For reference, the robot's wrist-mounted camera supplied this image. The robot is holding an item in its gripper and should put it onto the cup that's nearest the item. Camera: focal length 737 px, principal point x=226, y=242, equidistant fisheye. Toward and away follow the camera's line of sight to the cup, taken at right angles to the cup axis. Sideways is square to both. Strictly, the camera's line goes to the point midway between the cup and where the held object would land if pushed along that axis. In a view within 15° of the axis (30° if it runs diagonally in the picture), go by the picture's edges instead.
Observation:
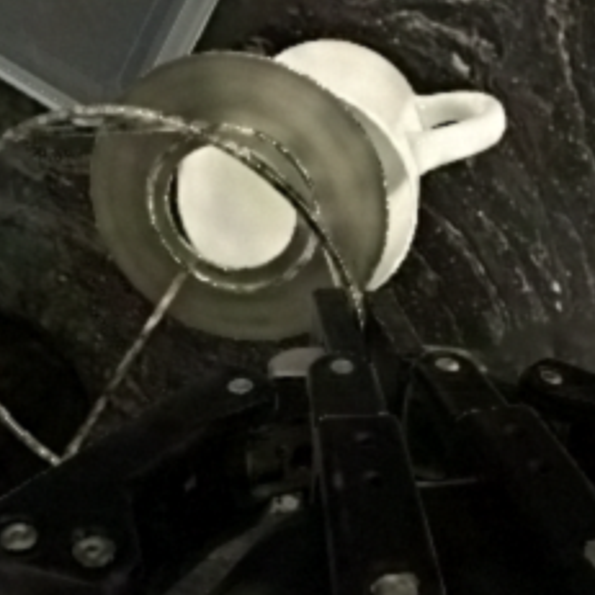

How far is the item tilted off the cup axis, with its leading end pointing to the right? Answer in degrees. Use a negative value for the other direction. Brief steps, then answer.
Leading end at x=231, y=206
50 mm back along its center line: x=175, y=280
If it were straight, that would be at x=178, y=282
The difference has a component of 3.5 px to the left
At about 3.84 px/mm, that's 3.5 / 3.84 = 0.9 mm
Its rear end leans asin(0.9 / 50) = 1° that way, so its leading end points to the right
=> +1
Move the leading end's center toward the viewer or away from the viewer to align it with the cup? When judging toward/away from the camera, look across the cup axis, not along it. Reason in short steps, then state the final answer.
Leading end at x=231, y=206, cup at x=292, y=204
Gap along the axis ≈ 3.7 mm
Pushed straight on, it lands at x=234, y=201
Its miss has a component of 27.8 px away from the viewer
Scale that way ≈ 2.79 px/mm
Offset = 27.8 / 2.79 = 10.0 mm
=> Toward
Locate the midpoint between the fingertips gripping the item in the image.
x=348, y=327
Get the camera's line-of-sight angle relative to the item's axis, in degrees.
29
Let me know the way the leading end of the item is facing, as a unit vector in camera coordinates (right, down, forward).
[0.30, -0.43, 0.85]
